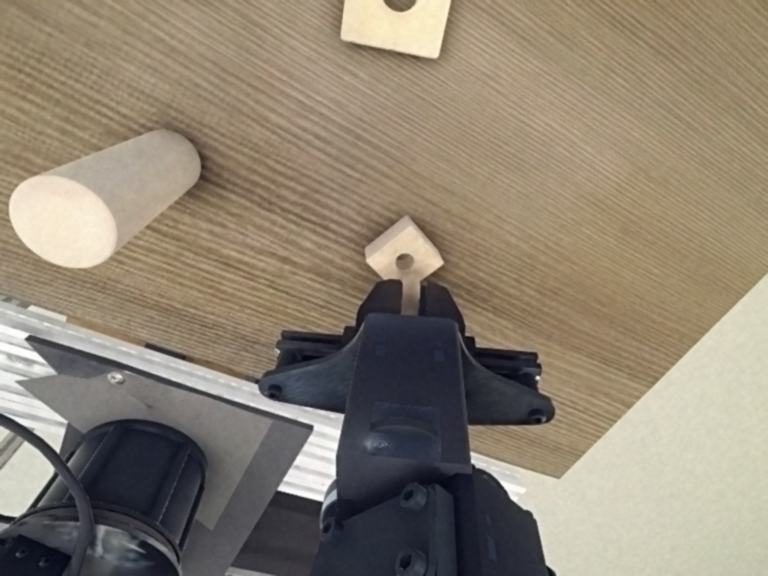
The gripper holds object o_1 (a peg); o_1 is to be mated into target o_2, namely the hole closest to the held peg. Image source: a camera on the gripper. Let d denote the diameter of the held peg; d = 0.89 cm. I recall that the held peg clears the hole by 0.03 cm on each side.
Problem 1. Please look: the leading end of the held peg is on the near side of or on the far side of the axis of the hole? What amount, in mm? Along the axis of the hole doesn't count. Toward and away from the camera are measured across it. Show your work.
Leading end at x=411, y=276, hole at x=404, y=262
Gap along the axis ≈ 1.7 mm
Pushed straight in, it lands at x=411, y=275
Its miss has a component of 14.2 px to the far side
Scale that way ≈ 1.69 px/mm
Offset = 14.2 / 1.69 = 8.4 mm
Answer: 8.4 mm to the far side

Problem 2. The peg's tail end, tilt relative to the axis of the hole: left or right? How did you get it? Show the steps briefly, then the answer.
Leading end at x=411, y=276
30 mm back along its center line: x=409, y=308
If it were straight, that would be at x=421, y=305
The difference has a component of 11.8 px left
At about 2.14 px/mm, that's 11.8 / 2.14 = 5.5 mm
Its tail end leans asin(5.5 / 30) = 11° that way, so its leading end points right
Answer: left
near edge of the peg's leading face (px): x=409, y=269
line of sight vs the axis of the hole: 26°
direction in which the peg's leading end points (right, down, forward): [0.09, -0.52, 0.85]
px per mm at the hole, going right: 1.9
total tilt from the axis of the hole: 11°
